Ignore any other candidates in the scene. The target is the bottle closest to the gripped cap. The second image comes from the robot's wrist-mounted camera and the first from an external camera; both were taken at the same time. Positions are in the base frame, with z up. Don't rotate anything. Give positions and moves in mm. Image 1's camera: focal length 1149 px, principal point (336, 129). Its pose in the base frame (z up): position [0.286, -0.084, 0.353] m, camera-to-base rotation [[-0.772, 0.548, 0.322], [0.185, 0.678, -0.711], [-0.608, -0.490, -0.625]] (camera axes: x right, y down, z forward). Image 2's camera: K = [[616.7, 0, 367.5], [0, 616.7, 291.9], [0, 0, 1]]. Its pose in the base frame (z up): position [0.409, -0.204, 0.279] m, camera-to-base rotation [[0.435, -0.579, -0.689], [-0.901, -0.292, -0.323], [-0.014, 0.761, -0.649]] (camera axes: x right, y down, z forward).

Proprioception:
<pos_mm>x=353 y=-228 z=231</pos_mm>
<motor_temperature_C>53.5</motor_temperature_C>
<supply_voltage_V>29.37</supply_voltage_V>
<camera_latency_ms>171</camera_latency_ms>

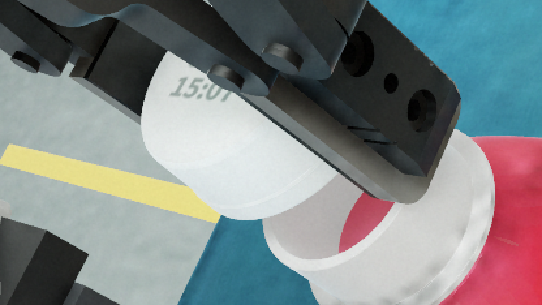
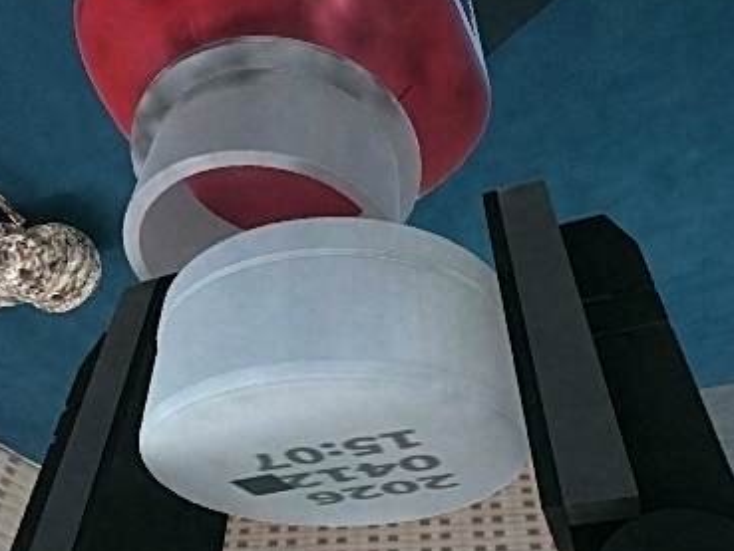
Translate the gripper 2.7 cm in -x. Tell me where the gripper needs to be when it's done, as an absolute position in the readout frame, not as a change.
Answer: x=326 y=-228 z=231
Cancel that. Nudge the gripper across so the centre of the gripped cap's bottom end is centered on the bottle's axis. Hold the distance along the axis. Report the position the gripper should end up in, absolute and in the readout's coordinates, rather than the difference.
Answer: x=352 y=-218 z=231
